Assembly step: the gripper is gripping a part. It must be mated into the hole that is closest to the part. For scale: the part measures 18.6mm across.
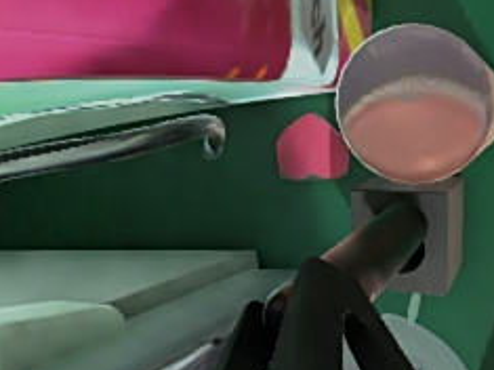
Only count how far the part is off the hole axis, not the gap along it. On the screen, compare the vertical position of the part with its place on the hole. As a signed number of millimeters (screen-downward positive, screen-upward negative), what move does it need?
+10.0 mm
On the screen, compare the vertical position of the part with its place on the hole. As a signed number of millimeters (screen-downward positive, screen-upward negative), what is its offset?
-10.0 mm
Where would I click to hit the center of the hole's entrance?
(399, 248)
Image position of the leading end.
(405, 225)
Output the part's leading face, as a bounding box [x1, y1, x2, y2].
[382, 202, 428, 248]
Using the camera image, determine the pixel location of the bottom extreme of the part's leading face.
(404, 248)
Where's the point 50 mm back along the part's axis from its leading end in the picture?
(366, 262)
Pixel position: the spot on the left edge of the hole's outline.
(374, 246)
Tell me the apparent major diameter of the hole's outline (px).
52 px
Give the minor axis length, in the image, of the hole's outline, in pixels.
48 px
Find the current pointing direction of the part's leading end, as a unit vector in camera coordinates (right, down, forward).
[0.35, -0.28, 0.89]
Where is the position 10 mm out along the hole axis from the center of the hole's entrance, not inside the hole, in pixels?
(393, 255)
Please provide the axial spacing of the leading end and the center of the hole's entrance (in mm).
1.1 mm
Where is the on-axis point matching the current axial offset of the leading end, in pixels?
(398, 249)
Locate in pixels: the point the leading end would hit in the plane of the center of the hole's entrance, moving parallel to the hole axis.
(405, 224)
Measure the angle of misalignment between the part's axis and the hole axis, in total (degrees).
0°
